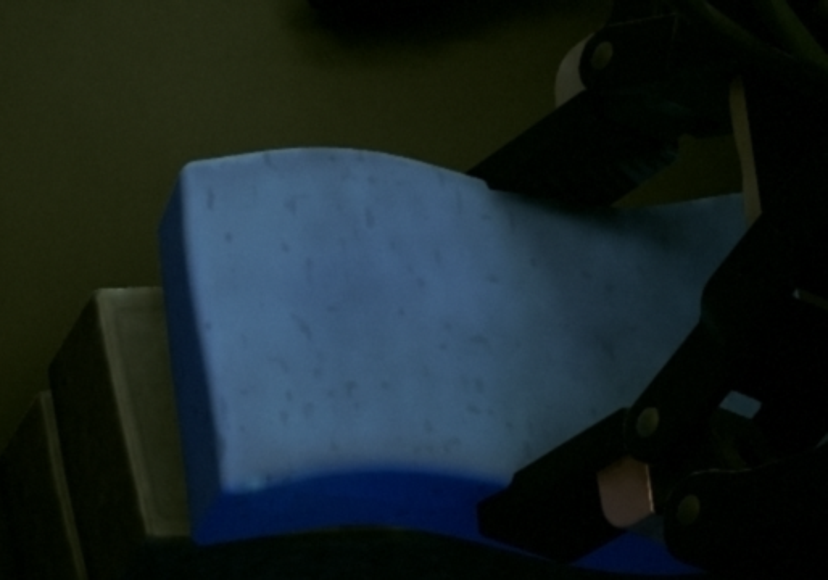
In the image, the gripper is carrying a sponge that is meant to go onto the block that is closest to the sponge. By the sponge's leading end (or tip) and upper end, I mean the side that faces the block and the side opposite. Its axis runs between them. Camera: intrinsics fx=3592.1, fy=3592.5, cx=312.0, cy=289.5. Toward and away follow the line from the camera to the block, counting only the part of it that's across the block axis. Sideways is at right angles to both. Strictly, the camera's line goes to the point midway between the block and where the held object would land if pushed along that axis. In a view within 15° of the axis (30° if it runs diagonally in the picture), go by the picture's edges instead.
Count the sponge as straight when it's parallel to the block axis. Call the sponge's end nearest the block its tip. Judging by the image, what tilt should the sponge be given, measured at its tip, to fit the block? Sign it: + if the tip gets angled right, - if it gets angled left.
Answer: -4°
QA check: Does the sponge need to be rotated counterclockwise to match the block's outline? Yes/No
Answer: Yes
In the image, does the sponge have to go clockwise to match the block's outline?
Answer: No.
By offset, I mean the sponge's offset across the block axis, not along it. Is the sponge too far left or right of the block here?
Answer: right
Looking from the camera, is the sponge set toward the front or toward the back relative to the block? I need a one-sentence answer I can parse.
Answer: It is set toward the front.
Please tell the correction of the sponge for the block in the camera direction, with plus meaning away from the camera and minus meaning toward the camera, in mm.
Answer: +1 mm
